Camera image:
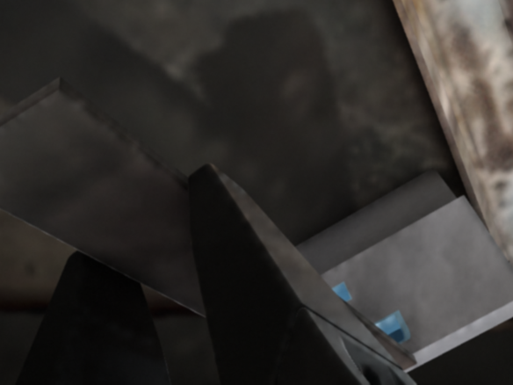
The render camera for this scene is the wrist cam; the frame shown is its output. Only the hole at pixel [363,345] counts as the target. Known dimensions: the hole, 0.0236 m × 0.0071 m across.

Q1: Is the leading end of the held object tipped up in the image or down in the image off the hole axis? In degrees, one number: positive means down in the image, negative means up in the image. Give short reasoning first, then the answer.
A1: Leading end at (384, 377)
50 mm back along its center line: (286, 310)
If it were straight, that would be at (322, 360)
The difference has a component of 52.5 px up in the image
At about 5.5 px/mm, that's 52.5 / 5.5 = 9.5 mm
Its rear end leans asin(9.5 / 50) = 11° that way, so its leading end points down in the image
Answer: 11
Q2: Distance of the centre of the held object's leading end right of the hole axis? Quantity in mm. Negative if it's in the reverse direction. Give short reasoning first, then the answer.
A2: Leading end at (384, 377), hole at (363, 345)
Gap along the axis ≈ 7.5 mm
Pushed straight in, it lands at (391, 378)
Its miss has a component of 25.7 px right
Scale that way ≈ 3.56 px/mm
Offset = 25.7 / 3.56 = 7.2 mm
Answer: 7.2
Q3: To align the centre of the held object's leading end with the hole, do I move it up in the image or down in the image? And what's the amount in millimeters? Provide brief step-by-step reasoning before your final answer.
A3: Leading end at (384, 377), hole at (363, 345)
Gap along the axis ≈ 7.5 mm
Pushed straight in, it lands at (391, 378)
Its miss has a component of 33.8 px down in the image
Scale that way ≈ 3.92 px/mm
Offset = 33.8 / 3.92 = 8.6 mm
Answer: Up, 8.6 mm
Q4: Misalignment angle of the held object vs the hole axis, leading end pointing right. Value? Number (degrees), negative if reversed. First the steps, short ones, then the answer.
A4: Leading end at (384, 377)
50 mm back along its center line: (286, 310)
If it were straight, that would be at (322, 360)
The difference has a component of 38.2 px left
At about 4.89 px/mm, that's 38.2 / 4.89 = 7.8 mm
Its rear end leans asin(7.8 / 50) = 9° that way, so its leading end points right
Answer: 9
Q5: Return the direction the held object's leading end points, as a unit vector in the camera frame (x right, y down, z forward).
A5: [0.50, 0.56, 0.66]
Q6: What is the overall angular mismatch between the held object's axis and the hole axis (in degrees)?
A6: 14 degrees
